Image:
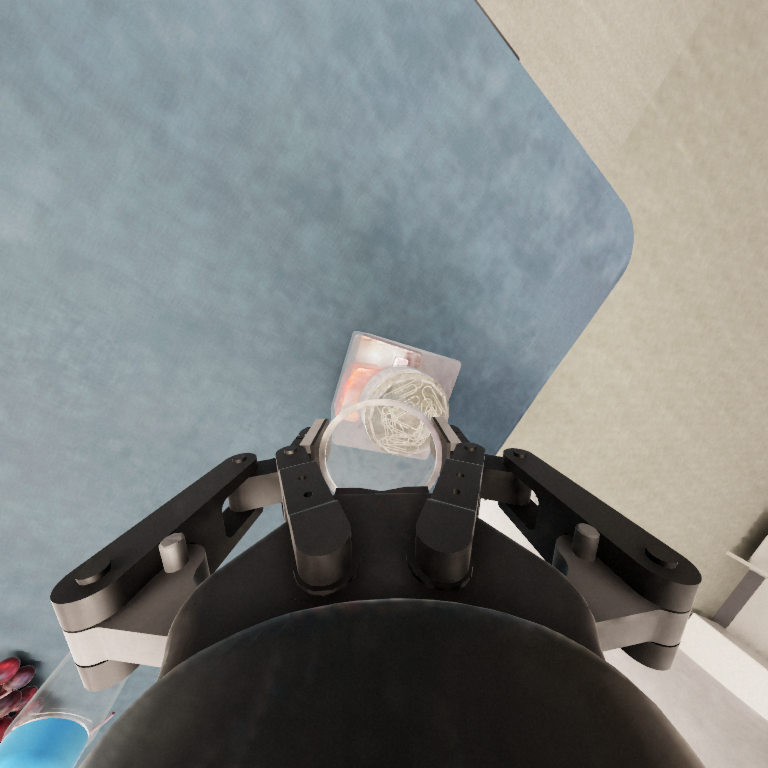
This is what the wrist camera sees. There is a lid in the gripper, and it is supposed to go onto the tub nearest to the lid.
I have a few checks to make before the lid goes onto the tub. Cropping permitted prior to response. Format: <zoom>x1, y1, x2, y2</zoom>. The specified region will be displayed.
<zoom>250, 290, 520, 560</zoom>
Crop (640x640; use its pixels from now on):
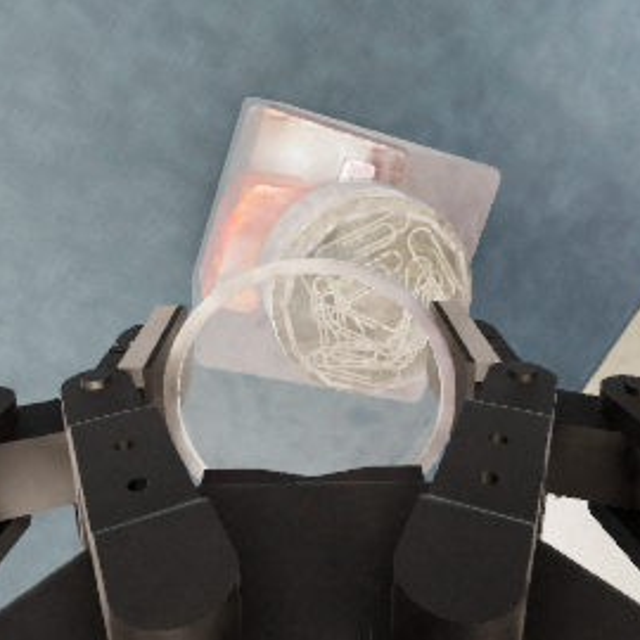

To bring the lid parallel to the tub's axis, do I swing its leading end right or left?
Left

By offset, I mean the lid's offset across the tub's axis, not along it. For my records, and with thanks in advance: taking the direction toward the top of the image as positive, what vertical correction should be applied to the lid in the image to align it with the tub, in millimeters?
+5.3 mm

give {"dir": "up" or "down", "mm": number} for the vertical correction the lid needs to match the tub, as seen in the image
{"dir": "up", "mm": 5.3}
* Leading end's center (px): (309, 373)
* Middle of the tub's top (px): (379, 303)
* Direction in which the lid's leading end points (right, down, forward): [-0.02, -0.22, 0.98]
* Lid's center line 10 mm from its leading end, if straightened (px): (319, 395)
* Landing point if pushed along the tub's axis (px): (289, 329)
